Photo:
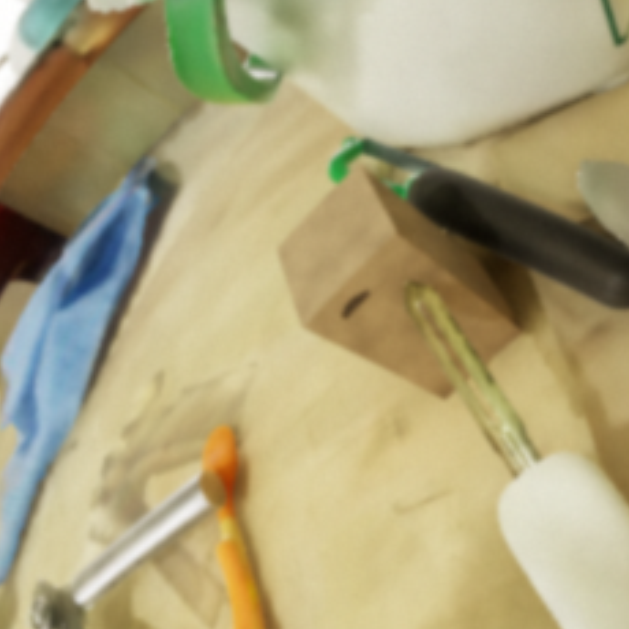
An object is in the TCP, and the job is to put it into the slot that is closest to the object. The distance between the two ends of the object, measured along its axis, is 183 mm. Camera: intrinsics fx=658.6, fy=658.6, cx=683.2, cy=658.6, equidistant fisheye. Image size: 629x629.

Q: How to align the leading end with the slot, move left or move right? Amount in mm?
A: 15.4 mm left

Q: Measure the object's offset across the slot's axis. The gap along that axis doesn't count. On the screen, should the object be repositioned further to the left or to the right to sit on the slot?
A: It should be repositioned further to the left.

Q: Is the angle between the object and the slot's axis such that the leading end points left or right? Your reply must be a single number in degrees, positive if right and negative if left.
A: -4

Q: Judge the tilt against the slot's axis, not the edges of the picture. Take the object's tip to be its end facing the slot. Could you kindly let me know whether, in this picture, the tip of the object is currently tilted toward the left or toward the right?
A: The tip is tilted toward the left.

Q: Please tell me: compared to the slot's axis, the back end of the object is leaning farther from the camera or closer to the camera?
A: farther

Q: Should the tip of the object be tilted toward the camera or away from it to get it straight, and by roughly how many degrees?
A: Away from the camera, 11°
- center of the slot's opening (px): (354, 303)
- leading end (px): (406, 282)
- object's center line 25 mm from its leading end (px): (446, 342)
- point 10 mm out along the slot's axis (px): (363, 324)
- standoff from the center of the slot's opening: 3.5 mm
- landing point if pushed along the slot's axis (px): (402, 275)
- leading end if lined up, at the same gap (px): (357, 311)
